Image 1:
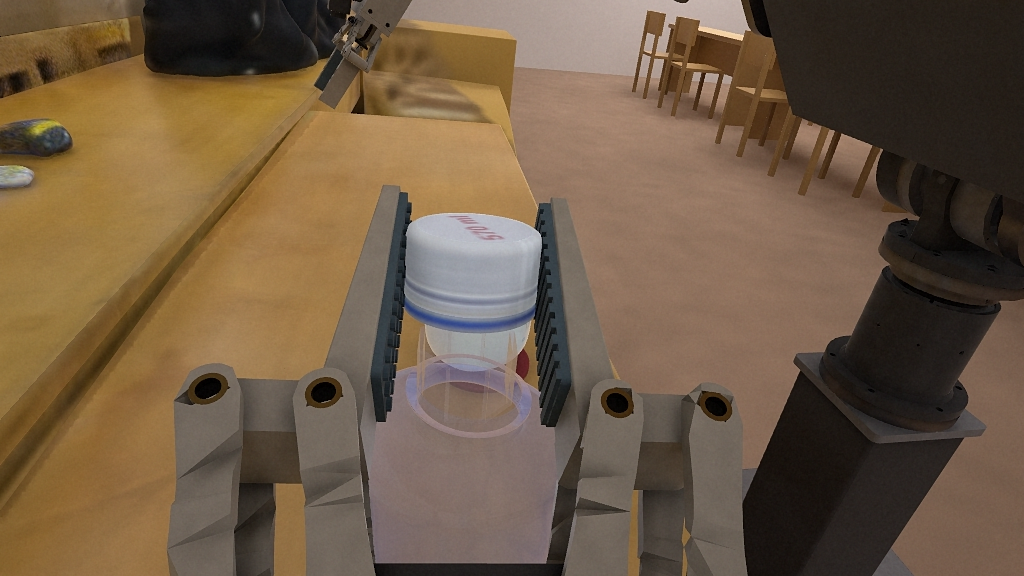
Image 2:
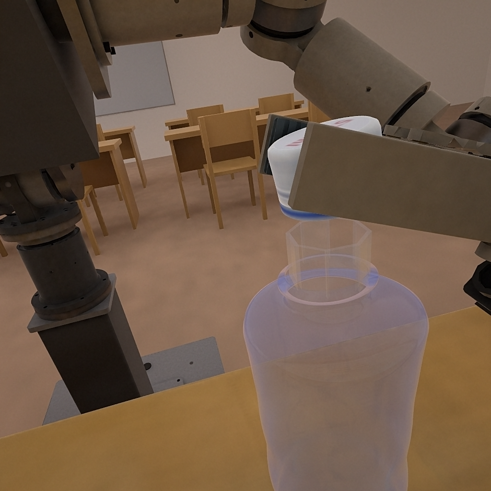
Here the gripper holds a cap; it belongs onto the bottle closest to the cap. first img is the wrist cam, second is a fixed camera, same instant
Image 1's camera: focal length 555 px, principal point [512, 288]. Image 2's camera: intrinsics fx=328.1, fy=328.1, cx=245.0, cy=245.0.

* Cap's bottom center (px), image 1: [470, 306]
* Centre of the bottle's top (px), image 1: [467, 340]
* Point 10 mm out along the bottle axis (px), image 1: [469, 309]
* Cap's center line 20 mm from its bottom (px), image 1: [475, 230]
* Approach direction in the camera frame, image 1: [-0.09, 0.87, 0.49]
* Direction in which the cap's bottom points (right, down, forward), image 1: [-0.09, 0.94, 0.34]
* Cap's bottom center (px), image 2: [332, 196]
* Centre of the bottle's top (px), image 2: [327, 232]
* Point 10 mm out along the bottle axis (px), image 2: [326, 204]
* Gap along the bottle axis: 12.2 mm
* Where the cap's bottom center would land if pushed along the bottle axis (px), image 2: [332, 230]
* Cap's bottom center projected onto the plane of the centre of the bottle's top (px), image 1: [467, 344]
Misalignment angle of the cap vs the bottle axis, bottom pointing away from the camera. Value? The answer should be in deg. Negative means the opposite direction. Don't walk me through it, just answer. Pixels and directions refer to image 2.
3
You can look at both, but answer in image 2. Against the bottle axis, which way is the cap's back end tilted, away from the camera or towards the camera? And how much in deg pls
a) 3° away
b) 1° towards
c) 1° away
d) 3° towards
d
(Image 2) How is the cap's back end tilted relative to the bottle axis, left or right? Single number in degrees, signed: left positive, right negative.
9
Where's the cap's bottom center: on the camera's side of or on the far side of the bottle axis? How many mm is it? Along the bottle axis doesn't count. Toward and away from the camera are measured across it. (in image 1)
Camera's side, 2.0 mm
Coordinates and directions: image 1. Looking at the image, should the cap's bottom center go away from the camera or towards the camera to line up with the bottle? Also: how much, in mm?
Away, 2.0 mm
